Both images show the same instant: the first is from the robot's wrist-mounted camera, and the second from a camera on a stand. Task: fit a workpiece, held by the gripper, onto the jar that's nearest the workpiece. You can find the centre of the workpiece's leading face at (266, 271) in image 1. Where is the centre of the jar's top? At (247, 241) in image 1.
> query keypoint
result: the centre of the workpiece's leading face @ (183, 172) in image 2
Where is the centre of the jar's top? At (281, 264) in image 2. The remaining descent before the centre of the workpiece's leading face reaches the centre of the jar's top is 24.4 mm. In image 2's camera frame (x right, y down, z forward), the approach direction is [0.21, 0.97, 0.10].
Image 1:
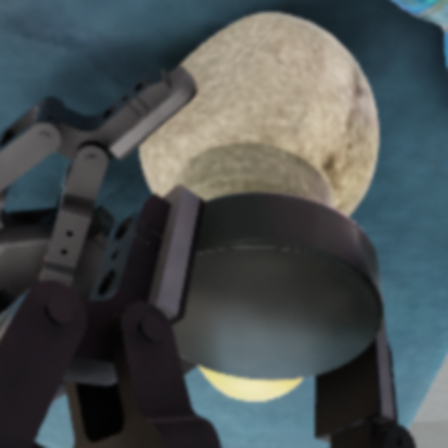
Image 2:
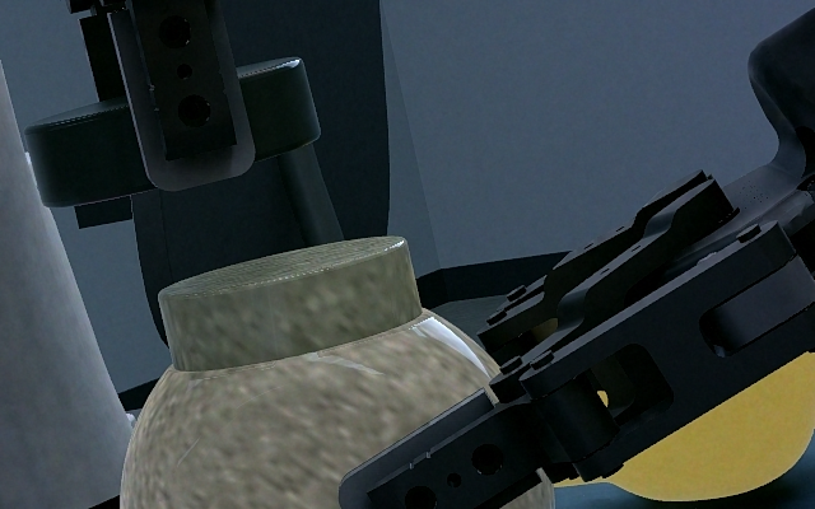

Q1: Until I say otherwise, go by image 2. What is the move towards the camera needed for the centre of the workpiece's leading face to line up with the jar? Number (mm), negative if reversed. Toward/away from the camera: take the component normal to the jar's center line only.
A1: -7
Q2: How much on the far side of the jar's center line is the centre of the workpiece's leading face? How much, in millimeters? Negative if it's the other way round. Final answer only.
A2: -7
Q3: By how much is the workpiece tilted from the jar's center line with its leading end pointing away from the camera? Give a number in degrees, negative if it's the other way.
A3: 0
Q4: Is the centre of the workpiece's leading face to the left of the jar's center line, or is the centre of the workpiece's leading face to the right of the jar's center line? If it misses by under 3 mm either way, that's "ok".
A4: Left
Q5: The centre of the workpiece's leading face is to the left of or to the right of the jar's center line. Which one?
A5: Left
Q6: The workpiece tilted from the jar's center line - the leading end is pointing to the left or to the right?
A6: Right
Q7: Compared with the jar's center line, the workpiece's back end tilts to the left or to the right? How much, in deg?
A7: Left, 2 deg
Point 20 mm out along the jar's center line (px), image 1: (241, 290)
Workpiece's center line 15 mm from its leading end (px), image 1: (263, 315)
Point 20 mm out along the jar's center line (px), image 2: (261, 173)
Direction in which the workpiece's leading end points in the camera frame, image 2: [0.24, 0.96, 0.11]
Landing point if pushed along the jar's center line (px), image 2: (208, 284)
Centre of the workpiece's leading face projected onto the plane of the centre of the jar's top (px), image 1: (272, 208)
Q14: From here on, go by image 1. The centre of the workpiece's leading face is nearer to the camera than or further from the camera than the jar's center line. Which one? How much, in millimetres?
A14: Nearer, 16 mm
